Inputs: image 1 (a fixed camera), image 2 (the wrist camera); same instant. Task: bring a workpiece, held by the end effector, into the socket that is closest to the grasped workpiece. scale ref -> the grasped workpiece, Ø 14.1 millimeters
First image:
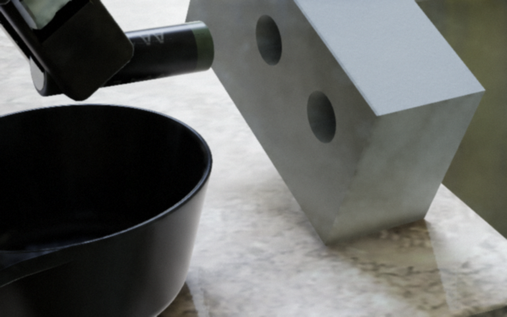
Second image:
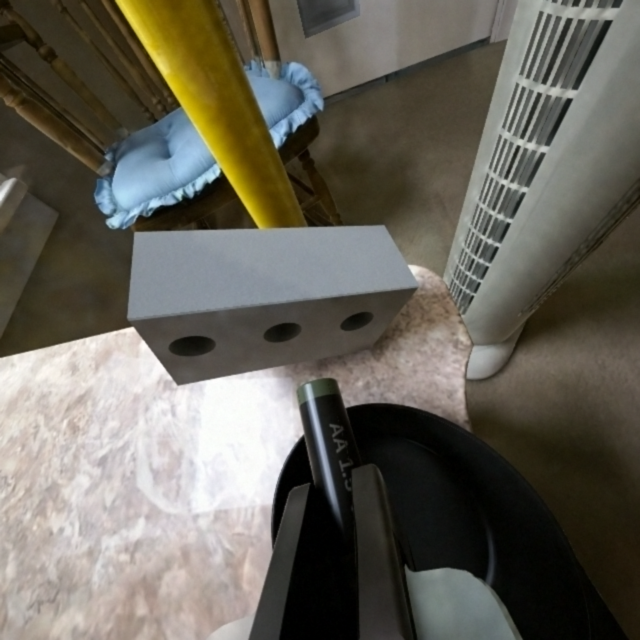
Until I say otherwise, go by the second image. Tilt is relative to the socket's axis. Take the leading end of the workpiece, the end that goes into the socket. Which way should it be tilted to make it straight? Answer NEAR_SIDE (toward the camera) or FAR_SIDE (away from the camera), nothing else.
NEAR_SIDE
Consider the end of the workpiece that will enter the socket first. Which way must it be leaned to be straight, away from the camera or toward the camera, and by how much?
Toward the camera, 1.7°
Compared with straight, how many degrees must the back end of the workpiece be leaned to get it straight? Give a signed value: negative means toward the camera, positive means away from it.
+1.7°
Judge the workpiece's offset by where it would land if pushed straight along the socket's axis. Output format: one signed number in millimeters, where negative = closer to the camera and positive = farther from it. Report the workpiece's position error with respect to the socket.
-7.1
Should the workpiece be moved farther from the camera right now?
Yes
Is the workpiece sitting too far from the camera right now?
No
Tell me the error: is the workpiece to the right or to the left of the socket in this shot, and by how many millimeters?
To the right, 6.8 millimeters
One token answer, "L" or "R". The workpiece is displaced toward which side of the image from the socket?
R
